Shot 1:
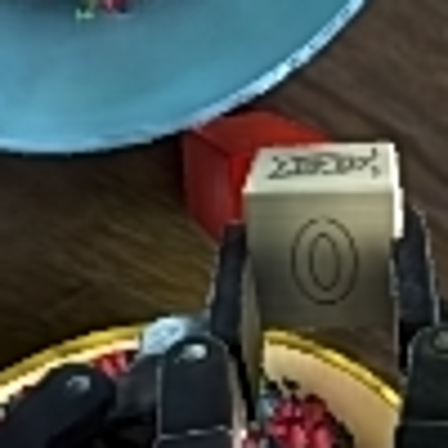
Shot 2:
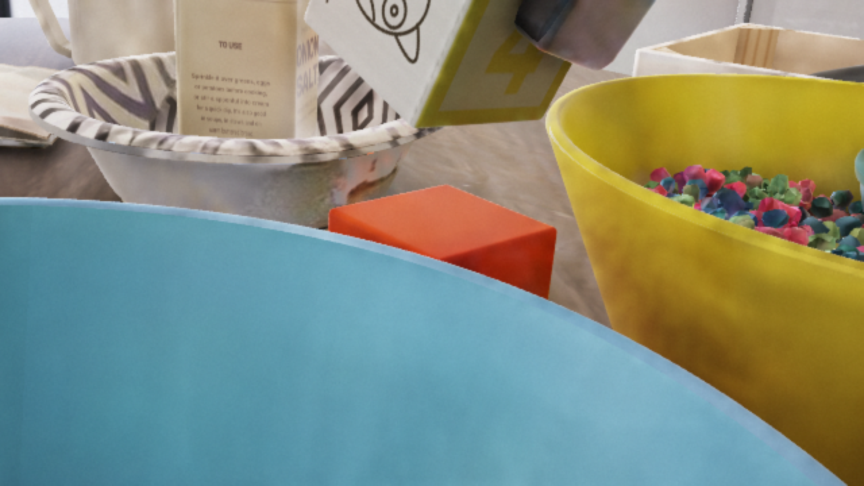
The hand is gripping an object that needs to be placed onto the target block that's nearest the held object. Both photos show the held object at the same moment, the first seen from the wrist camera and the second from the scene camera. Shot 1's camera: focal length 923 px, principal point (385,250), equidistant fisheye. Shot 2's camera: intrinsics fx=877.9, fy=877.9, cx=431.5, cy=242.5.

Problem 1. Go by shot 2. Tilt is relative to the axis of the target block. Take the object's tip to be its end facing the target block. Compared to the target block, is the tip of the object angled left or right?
Left.

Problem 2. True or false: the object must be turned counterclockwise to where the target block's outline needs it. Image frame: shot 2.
False

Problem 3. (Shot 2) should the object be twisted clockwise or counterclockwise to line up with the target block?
clockwise

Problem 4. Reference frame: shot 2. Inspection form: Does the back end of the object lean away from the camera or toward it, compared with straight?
The back end leans 13° toward the camera.

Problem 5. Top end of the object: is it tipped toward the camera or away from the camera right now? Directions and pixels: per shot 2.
toward

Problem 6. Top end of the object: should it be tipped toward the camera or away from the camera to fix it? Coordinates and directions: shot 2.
away

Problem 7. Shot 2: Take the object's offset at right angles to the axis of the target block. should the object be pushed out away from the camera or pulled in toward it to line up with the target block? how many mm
pushed out away from the camera, 3 mm

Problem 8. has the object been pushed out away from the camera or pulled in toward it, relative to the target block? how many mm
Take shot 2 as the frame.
pulled in toward the camera, 3 mm

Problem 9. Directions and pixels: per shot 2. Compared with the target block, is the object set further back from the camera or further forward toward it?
Further forward

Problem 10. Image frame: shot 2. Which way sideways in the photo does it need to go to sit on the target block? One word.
right
